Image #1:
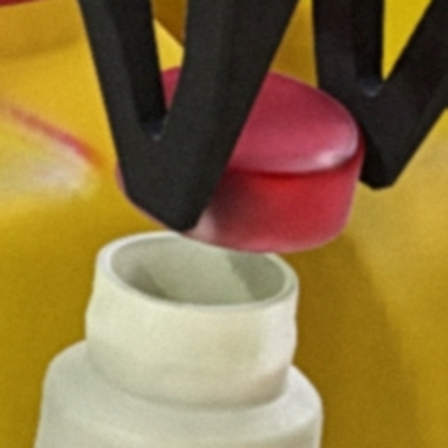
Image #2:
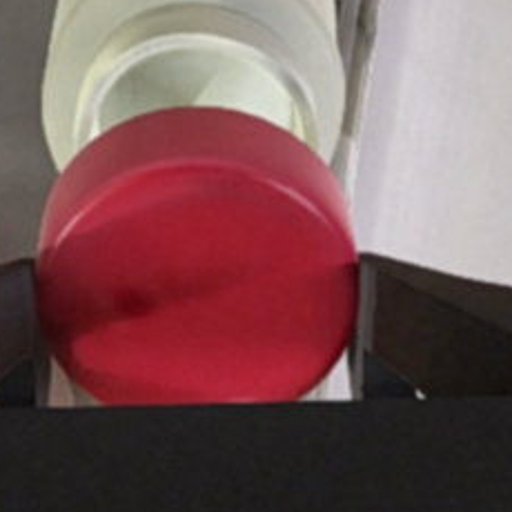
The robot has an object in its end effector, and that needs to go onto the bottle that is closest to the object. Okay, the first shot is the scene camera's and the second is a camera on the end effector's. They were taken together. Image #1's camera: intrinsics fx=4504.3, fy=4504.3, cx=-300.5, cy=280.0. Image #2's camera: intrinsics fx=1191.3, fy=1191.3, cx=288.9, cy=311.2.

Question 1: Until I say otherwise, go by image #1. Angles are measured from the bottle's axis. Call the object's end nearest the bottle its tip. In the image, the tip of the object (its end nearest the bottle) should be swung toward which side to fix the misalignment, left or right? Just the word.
right
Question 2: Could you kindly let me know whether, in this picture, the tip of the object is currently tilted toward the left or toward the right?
The tip is tilted toward the left.
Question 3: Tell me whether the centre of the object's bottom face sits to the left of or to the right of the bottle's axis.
right
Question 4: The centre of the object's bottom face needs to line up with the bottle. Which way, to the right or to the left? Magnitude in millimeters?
left, 4.1 mm
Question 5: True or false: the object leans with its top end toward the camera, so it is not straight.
True
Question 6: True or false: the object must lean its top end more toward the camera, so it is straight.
False
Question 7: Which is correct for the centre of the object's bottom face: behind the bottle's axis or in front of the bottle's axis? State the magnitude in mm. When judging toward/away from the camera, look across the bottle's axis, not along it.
in front, 5.0 mm
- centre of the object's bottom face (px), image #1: (232, 191)
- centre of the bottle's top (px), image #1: (197, 269)
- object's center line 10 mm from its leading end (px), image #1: (244, 137)
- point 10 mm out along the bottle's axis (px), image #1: (204, 212)
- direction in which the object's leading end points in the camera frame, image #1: [-0.13, 0.85, 0.52]
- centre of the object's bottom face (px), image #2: (198, 246)
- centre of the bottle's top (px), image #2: (197, 155)
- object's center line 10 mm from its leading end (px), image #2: (199, 291)
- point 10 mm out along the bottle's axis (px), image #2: (198, 180)
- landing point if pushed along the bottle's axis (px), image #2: (196, 200)
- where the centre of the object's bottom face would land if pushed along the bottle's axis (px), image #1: (221, 284)
